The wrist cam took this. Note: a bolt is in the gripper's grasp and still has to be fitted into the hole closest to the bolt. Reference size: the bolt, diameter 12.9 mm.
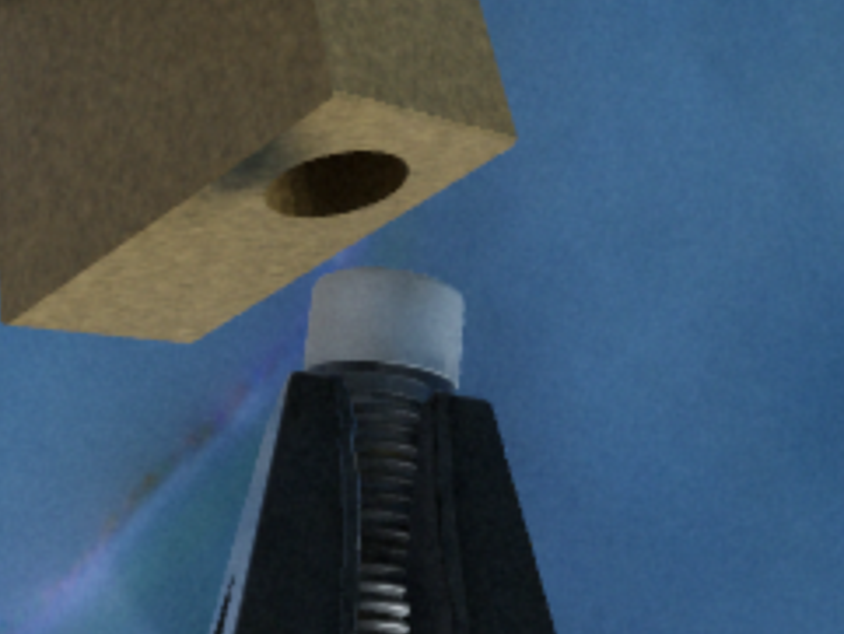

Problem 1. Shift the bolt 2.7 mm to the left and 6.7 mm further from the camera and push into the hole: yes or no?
No. Swing the bolt's back end 17° to the right and 3° nearer to the camera, pivoting on its leading end. Then make that move, and guide it straight in.
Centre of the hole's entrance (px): (336, 185)
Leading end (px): (389, 288)
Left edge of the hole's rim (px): (263, 201)
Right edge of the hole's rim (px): (409, 169)
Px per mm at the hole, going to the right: 10.7
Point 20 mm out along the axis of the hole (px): (378, 395)
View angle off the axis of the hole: 66°
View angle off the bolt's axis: 74°
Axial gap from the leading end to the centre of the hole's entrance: 13.3 mm
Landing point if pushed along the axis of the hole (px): (359, 149)
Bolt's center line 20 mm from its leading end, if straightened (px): (440, 530)
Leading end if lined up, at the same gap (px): (364, 321)
